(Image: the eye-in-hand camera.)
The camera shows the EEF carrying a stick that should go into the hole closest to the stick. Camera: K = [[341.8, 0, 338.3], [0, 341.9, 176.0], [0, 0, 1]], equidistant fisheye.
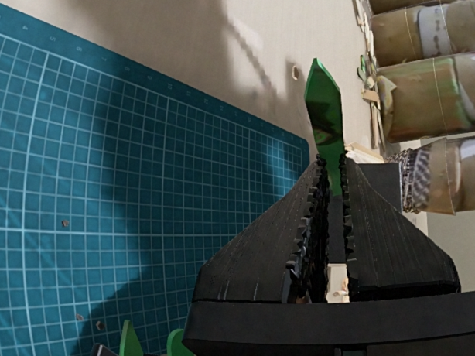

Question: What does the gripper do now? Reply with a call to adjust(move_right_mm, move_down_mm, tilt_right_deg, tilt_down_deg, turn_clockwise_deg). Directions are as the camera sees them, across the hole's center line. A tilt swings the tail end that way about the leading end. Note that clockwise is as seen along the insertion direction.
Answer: adjust(-2.5, 2.9, 0, 1, 11)

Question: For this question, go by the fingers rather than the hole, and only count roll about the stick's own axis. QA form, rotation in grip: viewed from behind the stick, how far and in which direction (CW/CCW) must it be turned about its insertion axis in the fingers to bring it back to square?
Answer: 8.7° CW

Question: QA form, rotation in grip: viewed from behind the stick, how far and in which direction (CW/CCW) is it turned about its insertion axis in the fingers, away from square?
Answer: 8.7° CCW

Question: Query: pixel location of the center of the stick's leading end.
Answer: (341, 193)

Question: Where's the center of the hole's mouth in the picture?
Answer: (337, 201)

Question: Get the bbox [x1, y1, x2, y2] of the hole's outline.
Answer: [327, 198, 346, 203]

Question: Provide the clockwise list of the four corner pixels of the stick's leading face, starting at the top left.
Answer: (332, 193), (349, 189), (350, 192), (332, 196)

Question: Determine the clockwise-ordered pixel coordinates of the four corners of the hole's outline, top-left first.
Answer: (327, 198), (346, 198), (346, 203), (327, 203)

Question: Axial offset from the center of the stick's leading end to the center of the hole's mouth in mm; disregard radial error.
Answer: Hard to tell from nearly end-on: roughly 0 to 18 mm. A side view would settle it.

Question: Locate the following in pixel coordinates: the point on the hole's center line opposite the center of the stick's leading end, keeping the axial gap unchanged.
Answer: (336, 198)

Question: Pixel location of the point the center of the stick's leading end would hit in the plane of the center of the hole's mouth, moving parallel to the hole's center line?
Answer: (341, 196)
